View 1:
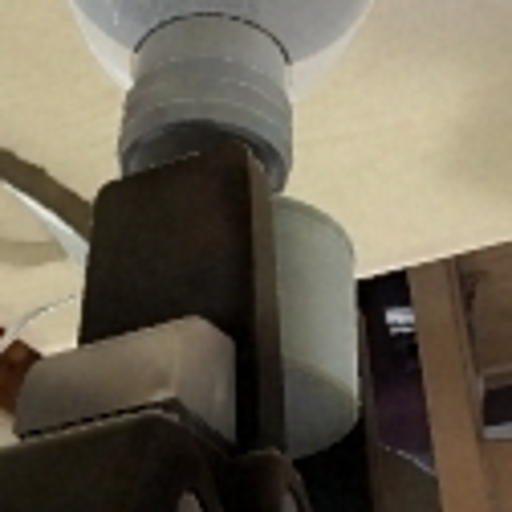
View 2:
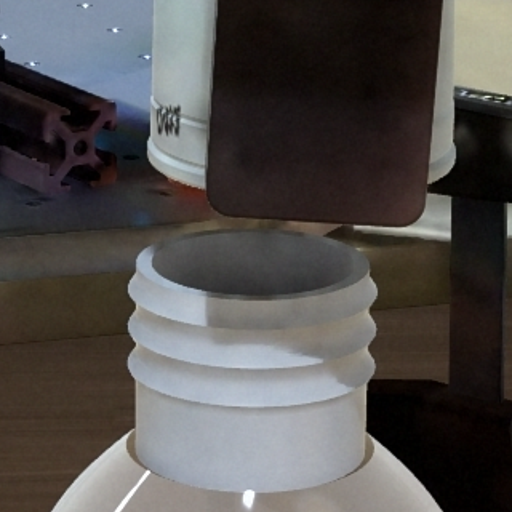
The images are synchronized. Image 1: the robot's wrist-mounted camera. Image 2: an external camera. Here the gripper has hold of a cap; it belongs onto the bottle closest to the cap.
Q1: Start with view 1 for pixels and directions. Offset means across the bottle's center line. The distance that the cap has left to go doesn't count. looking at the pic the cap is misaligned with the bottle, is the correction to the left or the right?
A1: to the left

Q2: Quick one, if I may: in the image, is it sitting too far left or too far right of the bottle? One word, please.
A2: right

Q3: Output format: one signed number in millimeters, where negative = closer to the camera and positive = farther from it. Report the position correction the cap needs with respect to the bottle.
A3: -1.6

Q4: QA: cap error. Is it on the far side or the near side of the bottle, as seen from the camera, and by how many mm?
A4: Far side, 1.6 mm
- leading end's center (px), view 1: [241, 257]
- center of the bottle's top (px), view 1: [204, 175]
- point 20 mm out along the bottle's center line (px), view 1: [195, 294]
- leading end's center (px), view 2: [301, 158]
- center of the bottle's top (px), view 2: [253, 263]
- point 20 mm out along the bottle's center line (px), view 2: [256, 82]
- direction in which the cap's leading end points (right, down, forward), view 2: [-0.01, 0.96, 0.27]
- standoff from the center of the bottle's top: 1.29 cm
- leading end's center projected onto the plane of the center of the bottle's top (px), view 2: [298, 275]
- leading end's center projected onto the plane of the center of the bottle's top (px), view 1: [244, 183]

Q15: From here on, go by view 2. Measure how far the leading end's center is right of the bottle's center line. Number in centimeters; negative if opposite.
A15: 0.49

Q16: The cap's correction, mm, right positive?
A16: -4.9 mm
